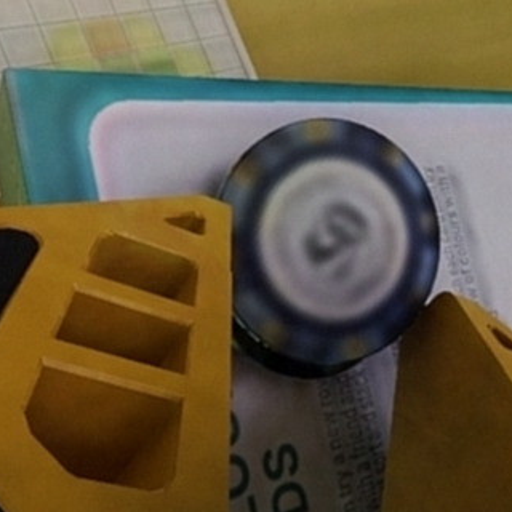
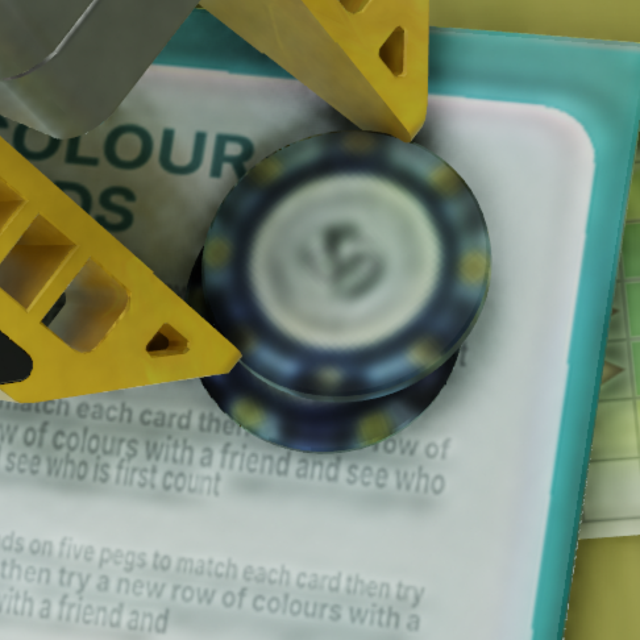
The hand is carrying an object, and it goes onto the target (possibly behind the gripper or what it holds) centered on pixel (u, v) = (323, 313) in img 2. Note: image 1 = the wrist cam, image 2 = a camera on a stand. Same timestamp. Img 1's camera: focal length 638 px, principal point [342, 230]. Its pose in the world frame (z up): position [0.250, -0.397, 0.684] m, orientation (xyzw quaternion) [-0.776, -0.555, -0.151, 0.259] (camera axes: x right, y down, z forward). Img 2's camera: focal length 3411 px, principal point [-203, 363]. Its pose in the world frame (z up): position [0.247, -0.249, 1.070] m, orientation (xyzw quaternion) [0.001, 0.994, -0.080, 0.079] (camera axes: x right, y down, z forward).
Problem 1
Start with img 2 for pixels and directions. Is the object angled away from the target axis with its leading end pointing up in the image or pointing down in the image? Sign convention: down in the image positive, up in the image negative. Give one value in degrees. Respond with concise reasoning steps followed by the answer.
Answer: Leading end at [346, 269]
10 mm back along its center line: [336, 241]
If it were straight, that would be at [347, 255]
The difference has a component of 14.5 px up in the image
At about 7.17 px/mm, that's 14.5 / 7.17 = 2.0 mm
Its tail end leans asin(2.0 / 10) = 12° that way, so its leading end points down in the image
Answer: 12
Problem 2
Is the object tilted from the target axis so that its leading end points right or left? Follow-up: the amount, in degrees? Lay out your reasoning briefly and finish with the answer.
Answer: Leading end at [346, 269]
10 mm back along its center line: [336, 241]
If it were straight, that would be at [347, 255]
The difference has a component of 9.7 px left
At about 7.39 px/mm, that's 9.7 / 7.39 = 1.3 mm
Its tail end leans asin(1.3 / 10) = 7° that way, so its leading end points right
Answer: 7° right
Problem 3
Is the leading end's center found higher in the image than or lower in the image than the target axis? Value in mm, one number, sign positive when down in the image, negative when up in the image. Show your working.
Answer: Leading end at [346, 269], target at [323, 313]
Gap along the axis ≈ 14.6 mm
Pushed straight on, it lands at [346, 287]
Its miss has a component of 24.8 px up in the image
Scale that way ≈ 6.84 px/mm
Offset = 24.8 / 6.84 = 3.6 mm
Answer: -3.6
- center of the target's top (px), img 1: [311, 269]
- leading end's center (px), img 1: [328, 240]
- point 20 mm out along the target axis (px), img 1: [370, 247]
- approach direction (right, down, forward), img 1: [-0.52, 0.23, 0.82]
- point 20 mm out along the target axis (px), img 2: [322, 288]
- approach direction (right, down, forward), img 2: [0.16, 0.16, 0.97]
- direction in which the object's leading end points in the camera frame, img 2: [0.28, 0.35, 0.89]
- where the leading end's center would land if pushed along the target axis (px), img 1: [288, 258]
